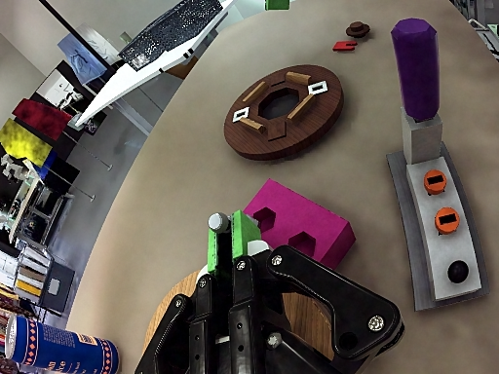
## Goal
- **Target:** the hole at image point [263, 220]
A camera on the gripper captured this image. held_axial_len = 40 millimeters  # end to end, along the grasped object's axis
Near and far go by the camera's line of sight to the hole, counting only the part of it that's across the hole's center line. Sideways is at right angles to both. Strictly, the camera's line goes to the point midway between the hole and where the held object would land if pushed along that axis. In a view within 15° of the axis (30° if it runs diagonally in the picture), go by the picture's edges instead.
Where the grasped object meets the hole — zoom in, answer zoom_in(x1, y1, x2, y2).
zoom_in(170, 180, 300, 310)
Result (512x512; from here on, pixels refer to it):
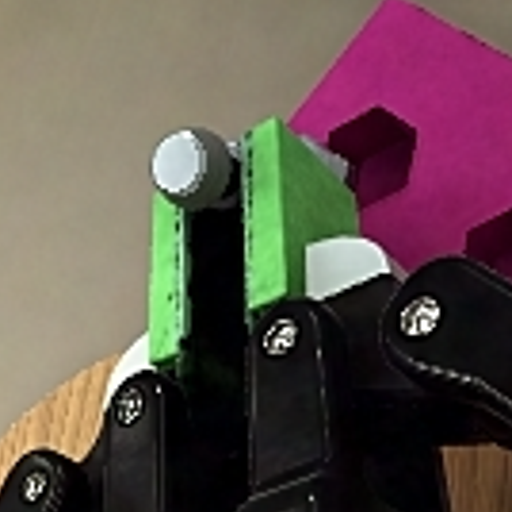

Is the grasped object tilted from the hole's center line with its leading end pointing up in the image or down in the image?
Up

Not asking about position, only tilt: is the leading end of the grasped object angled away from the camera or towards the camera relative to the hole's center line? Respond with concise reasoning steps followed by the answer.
Leading end at (308,199)
30 mm back along its center line: (215,174)
If it were straight, that would be at (211,124)
The difference has a component of 29.7 px towards the camera
At about 4.73 px/mm, that's 29.7 / 4.73 = 6.3 mm
Its tail end leans asin(6.3 / 30) = 12° that way, so its leading end points away from the camera
Answer: Away

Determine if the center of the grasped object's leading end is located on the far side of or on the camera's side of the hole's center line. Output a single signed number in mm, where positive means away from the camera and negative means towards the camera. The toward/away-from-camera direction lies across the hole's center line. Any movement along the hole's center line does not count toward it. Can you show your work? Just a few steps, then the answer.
Leading end at (308,199), hole at (366,158)
Gap along the axis ≈ 16.4 mm
Pushed straight in, it lands at (351,232)
Its miss has a component of 35.7 px towards the camera
Scale that way ≈ 4.21 px/mm
Offset = 35.7 / 4.21 = 8.5 mm
Answer: -8.5

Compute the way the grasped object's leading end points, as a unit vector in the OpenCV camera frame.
[0.46, 0.27, 0.85]
